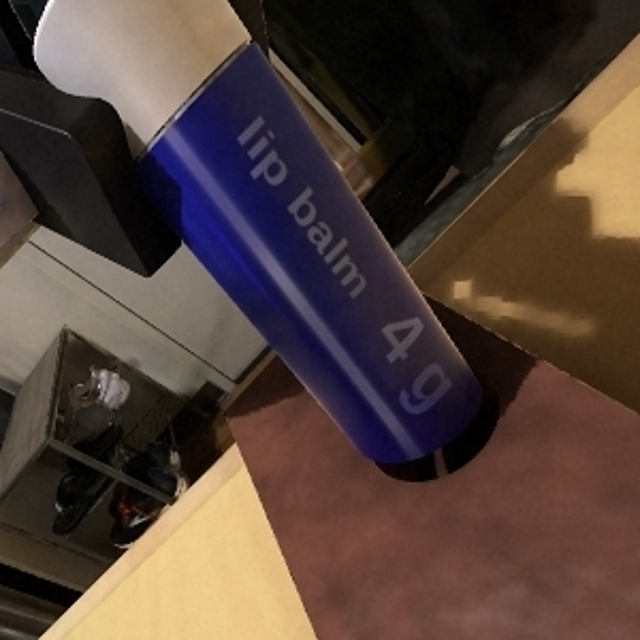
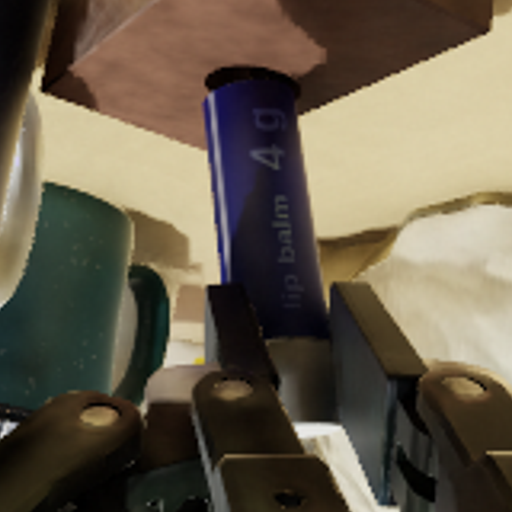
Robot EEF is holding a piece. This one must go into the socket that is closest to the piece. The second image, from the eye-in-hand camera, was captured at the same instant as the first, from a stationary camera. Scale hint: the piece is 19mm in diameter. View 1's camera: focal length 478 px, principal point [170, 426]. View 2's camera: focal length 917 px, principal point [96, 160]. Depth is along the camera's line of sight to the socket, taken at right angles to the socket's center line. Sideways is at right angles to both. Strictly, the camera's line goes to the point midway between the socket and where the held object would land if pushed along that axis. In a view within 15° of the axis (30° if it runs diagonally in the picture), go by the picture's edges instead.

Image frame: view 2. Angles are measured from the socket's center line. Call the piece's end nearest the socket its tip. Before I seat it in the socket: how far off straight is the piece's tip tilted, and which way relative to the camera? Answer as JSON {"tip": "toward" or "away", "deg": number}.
{"tip": "away", "deg": 3}
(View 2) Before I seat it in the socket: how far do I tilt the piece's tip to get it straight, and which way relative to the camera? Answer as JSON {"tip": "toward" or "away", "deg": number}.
{"tip": "toward", "deg": 3}
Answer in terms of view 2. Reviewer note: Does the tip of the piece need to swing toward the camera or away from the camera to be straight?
The tip needs to swing 3° toward the camera.
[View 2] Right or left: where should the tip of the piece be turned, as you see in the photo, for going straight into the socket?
right
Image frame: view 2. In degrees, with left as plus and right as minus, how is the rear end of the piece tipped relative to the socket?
-13°
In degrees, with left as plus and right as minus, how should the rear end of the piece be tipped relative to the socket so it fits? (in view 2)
+13°
